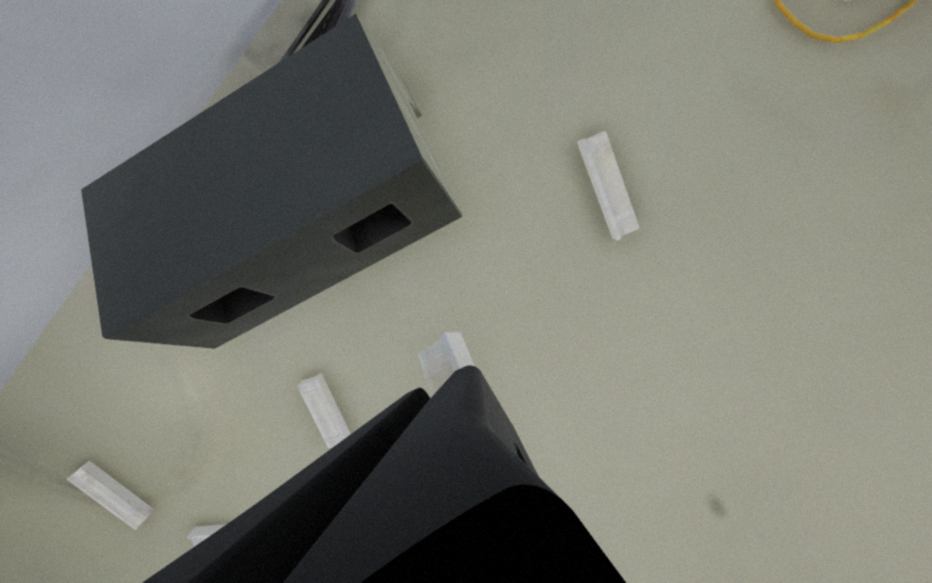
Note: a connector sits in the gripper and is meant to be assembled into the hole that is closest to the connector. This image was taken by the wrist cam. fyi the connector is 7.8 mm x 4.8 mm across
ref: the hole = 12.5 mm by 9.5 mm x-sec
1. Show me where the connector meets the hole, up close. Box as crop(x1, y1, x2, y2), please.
crop(210, 140, 510, 440)
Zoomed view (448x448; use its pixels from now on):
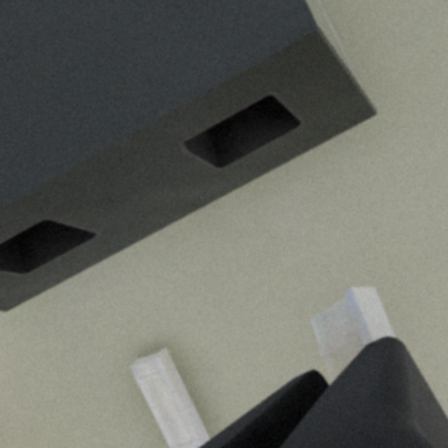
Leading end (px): (339, 300)
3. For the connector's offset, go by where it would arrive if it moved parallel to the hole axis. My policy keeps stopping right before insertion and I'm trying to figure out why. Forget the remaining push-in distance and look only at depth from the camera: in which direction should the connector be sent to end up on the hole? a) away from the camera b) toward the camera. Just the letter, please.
b
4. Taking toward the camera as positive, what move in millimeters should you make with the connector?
3.9 mm
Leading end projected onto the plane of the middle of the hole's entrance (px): (274, 139)
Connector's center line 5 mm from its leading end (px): (355, 340)
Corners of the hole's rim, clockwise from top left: (178, 145), (271, 93), (303, 124), (220, 169)
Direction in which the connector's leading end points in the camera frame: [-0.38, -0.87, 0.33]
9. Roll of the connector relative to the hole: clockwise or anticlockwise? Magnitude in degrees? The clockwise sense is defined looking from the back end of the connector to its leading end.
Anticlockwise, 20°
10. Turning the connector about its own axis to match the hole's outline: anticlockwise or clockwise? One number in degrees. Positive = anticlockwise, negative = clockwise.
-20
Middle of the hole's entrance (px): (243, 134)
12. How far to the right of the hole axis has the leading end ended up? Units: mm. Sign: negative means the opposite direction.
3.2
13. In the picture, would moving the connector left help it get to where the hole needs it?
Yes
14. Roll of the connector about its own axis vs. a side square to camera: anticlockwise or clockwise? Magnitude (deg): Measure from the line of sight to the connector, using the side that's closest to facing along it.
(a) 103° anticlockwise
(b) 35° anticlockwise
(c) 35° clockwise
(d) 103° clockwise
b
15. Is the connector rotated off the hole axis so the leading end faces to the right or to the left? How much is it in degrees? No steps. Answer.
Right, 1°
